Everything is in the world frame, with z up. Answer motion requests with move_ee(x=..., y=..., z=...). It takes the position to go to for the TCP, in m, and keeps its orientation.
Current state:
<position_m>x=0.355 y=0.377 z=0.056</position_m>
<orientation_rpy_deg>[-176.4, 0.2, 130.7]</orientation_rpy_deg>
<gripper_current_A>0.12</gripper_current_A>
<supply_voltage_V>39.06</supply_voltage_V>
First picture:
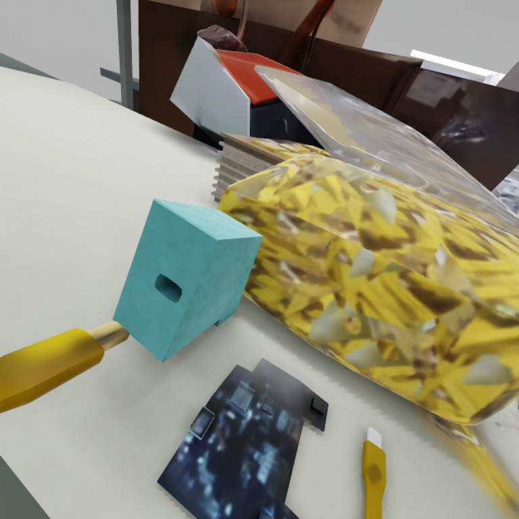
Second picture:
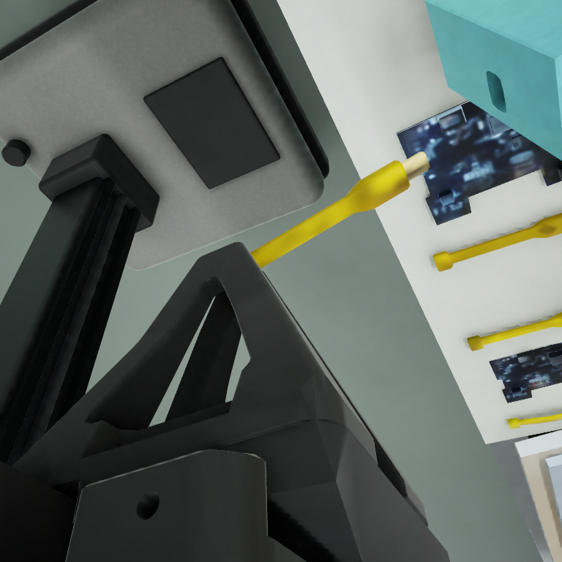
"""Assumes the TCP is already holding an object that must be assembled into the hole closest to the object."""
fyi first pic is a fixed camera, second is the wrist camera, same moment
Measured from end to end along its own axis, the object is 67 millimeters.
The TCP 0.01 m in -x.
move_ee(x=0.345, y=0.377, z=0.056)
